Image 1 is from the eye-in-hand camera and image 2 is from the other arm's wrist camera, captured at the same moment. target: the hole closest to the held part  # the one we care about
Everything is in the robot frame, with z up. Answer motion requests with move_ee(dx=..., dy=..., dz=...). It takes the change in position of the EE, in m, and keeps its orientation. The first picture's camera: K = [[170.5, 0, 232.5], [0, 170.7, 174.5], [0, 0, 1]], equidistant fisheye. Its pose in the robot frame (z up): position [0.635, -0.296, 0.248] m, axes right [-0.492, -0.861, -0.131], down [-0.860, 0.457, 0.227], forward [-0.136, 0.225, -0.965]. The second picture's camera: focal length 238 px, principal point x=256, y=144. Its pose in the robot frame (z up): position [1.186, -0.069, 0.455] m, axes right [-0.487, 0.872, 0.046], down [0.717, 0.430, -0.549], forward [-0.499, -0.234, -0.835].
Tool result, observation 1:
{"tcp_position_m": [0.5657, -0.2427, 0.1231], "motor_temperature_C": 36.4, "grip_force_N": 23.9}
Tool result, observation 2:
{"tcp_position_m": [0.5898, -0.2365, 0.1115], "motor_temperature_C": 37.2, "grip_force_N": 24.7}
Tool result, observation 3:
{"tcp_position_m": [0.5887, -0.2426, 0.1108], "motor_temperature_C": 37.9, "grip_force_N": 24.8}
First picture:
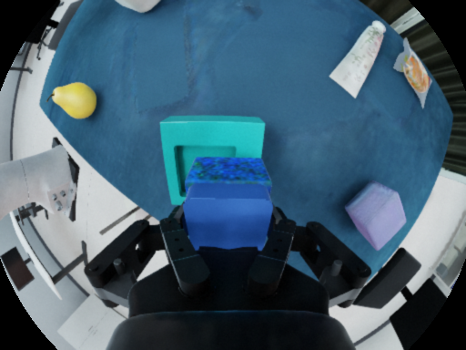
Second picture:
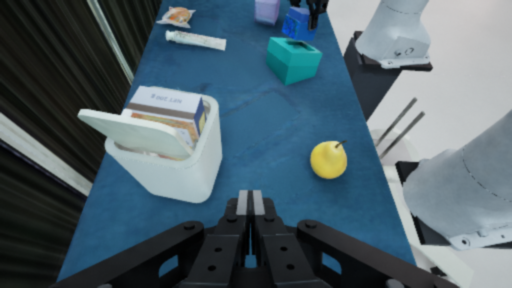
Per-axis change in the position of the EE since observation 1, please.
[0.0230, 0.0001, -0.0123]

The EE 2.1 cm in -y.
move_ee(dx=0.0000, dy=-0.0210, dz=0.0000)
